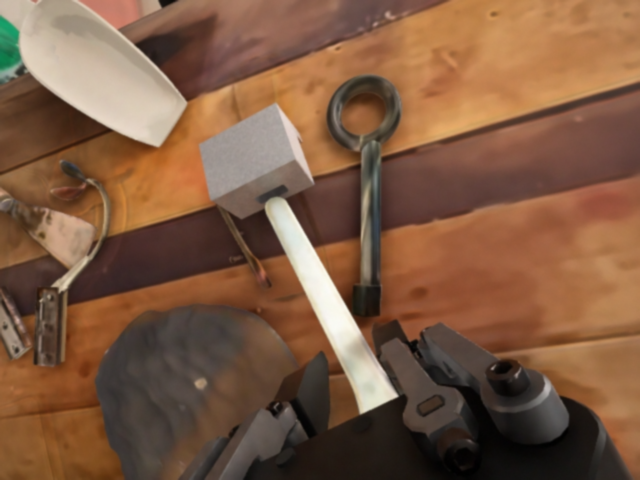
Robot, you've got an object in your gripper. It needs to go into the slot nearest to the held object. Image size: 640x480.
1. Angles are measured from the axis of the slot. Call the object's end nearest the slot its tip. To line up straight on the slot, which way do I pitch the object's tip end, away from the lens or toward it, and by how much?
Away from the lens, 8.5°

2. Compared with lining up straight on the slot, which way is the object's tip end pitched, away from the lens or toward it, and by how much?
Toward the lens, 8.5°

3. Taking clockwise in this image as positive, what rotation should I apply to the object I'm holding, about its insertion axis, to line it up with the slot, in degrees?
-18.8°

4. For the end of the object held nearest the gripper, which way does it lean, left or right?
right

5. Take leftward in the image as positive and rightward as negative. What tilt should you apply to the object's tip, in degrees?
-11.0°

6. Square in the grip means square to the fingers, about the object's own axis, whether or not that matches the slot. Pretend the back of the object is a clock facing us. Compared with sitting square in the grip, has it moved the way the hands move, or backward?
It has moved the way the hands move, 15.7°.

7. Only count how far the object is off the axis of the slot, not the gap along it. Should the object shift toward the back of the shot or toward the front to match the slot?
Toward the back

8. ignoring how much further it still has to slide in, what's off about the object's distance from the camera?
it's too close
